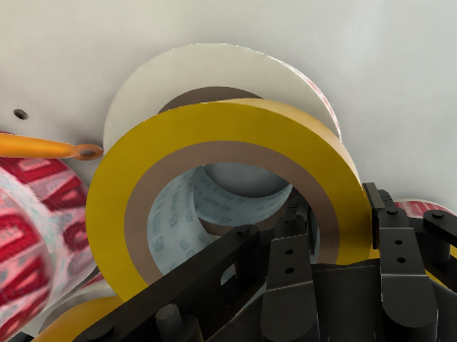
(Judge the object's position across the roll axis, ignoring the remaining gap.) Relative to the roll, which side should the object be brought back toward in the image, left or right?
Left
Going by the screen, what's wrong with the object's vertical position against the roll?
It's low
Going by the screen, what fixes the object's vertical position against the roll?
Bring it higher
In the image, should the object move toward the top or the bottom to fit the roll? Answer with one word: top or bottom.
top
